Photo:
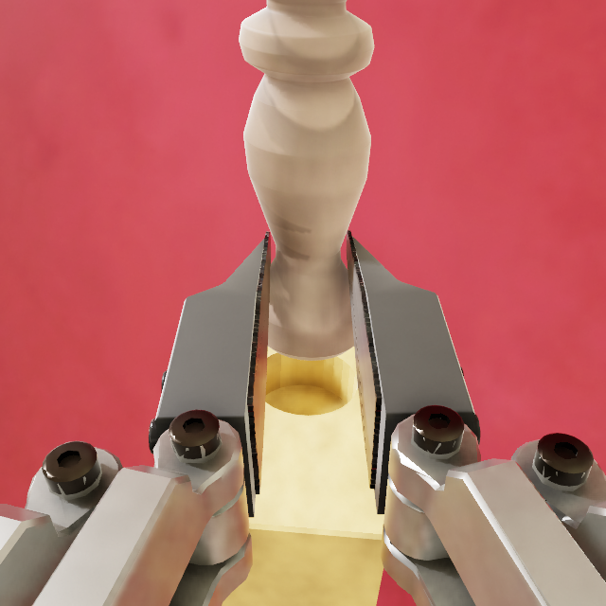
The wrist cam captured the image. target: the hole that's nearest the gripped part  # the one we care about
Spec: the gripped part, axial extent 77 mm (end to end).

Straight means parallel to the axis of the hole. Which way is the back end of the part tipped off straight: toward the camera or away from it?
The back end is tipped away from the camera.
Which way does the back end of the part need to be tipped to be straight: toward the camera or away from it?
The back end needs to be tipped toward the camera.
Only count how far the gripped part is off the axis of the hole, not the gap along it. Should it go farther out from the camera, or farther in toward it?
Farther out from the camera, 9.2 mm.
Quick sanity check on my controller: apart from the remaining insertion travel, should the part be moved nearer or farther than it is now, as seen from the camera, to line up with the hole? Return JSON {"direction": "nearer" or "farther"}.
{"direction": "farther"}
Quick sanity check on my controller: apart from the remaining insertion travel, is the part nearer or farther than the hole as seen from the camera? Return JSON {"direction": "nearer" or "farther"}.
{"direction": "nearer"}
